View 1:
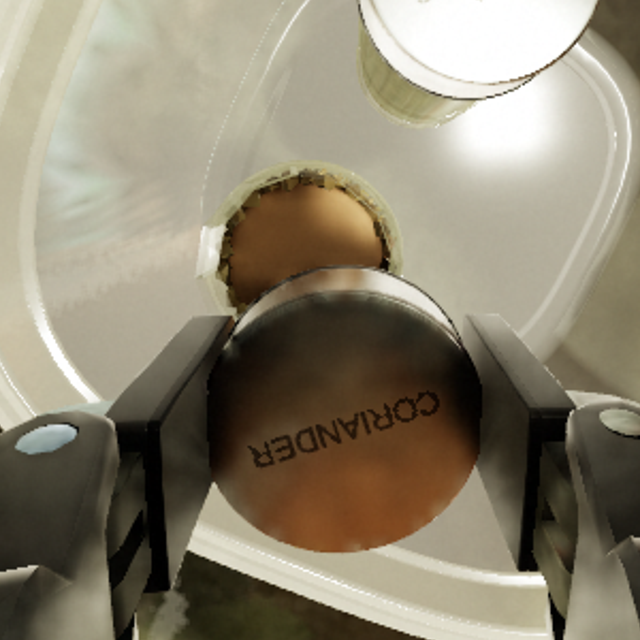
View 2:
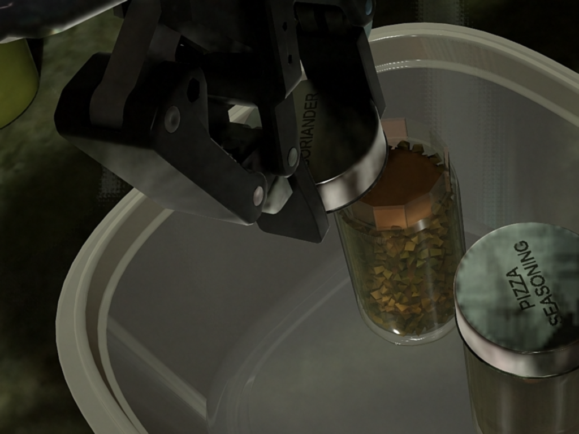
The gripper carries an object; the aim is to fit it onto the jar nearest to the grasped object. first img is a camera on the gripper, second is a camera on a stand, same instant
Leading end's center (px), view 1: x=344, y=386
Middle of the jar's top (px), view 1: x=299, y=270
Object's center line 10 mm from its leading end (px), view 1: x=344, y=413
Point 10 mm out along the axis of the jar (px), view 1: x=294, y=280
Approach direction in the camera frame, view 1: [-0.07, -0.10, 0.99]
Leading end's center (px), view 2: x=318, y=159
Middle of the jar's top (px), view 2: x=389, y=162
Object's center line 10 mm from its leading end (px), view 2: x=311, y=139
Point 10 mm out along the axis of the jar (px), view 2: x=385, y=141
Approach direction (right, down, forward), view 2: [0.18, 0.58, 0.80]
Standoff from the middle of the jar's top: 5 mm
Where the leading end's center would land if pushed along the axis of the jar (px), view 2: x=320, y=168
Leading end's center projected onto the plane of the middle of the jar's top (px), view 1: x=345, y=376
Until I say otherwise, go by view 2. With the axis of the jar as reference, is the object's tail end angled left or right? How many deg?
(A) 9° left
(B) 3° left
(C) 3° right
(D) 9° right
B
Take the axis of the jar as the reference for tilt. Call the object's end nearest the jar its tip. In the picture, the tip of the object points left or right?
right
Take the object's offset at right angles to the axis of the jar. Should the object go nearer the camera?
Yes
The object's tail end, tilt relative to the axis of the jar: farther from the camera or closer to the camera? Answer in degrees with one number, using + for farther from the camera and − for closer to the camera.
1
